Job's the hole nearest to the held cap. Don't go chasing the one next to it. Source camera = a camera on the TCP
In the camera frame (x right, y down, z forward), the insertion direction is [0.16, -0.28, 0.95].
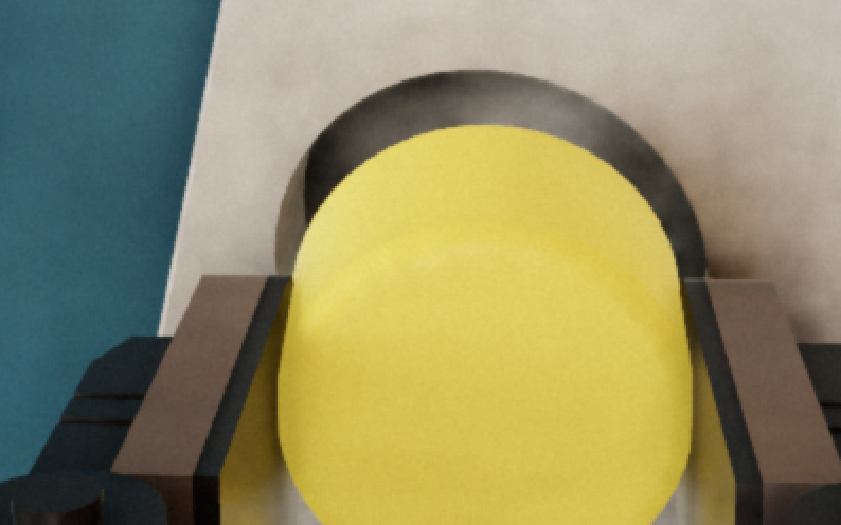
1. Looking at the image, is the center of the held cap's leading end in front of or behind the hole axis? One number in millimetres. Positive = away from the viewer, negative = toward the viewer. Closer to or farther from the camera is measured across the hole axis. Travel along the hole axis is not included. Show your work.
Leading end at [485, 301], hole at [487, 273]
Gap along the axis ≈ 3.4 mm
Pushed straight in, it lands at [491, 280]
Its miss has a component of 6.0 px away from the viewer
Scale that way ≈ 10.87 px/mm
Offset = 6.0 / 10.87 = 0.6 mm
So: 0.6

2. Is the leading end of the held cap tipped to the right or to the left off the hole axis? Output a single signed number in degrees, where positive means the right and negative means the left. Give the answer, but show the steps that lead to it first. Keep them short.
Leading end at [485, 301]
10 mm back along its center line: [485, 368]
If it were straight, that would be at [466, 366]
The difference has a component of 18.2 px to the right
At about 13.35 px/mm, that's 18.2 / 13.35 = 1.4 mm
Its tail end leans asin(1.4 / 10) = 8° that way, so its leading end points to the left
So: -8
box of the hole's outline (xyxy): [275, 69, 708, 465]
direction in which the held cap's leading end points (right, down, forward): [0.02, -0.29, 0.96]
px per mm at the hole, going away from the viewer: 10.9
